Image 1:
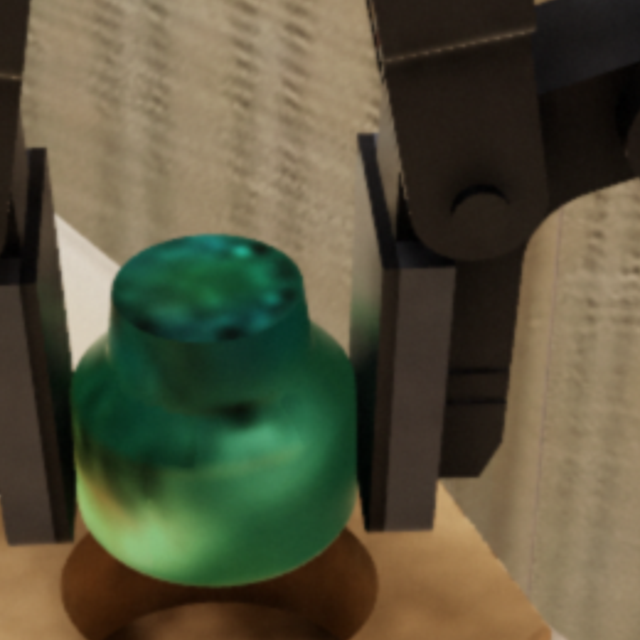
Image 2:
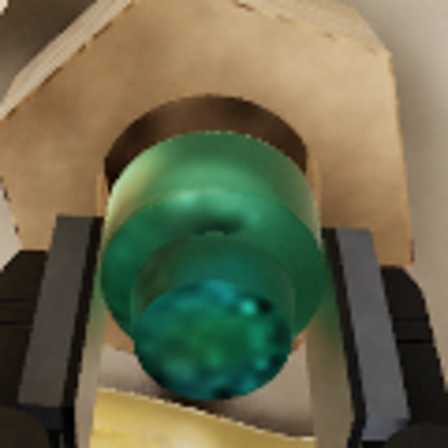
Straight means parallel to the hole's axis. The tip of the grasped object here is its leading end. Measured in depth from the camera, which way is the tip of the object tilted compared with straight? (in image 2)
Toward the camera
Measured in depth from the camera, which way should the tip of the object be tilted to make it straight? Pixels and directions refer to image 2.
Away from the camera
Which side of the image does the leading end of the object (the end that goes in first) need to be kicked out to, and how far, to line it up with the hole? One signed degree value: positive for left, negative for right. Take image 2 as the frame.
3°
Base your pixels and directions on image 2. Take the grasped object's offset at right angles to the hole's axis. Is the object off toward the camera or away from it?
toward
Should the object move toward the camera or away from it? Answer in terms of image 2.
away
